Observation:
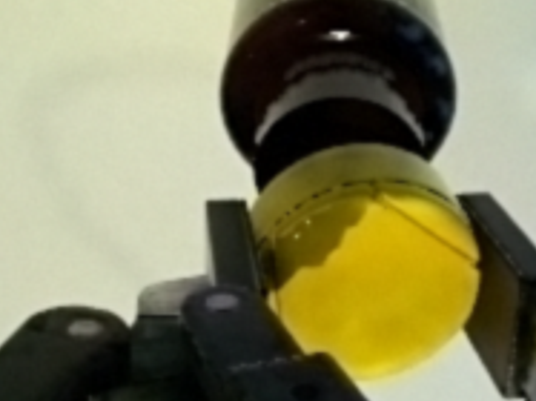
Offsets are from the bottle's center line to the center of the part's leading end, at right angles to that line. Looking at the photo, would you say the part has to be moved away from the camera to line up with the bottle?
No

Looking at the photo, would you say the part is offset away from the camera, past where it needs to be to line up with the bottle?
Yes

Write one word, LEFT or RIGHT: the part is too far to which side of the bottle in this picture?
RIGHT

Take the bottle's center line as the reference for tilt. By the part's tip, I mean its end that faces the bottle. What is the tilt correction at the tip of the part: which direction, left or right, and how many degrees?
Right, 10.2°

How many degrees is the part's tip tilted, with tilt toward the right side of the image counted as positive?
-10.2°
